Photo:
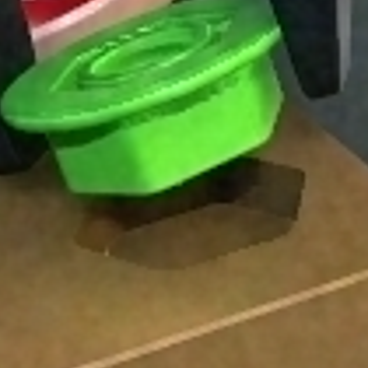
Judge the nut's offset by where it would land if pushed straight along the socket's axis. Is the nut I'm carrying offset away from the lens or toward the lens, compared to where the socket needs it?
It's offset away from the lens.
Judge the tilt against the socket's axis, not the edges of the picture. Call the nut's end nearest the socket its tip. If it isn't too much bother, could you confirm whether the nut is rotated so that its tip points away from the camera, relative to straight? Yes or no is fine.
No
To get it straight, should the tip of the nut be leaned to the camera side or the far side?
Lean it 6° to the far side.
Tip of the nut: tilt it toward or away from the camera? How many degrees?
Away, 6°
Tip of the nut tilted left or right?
Right
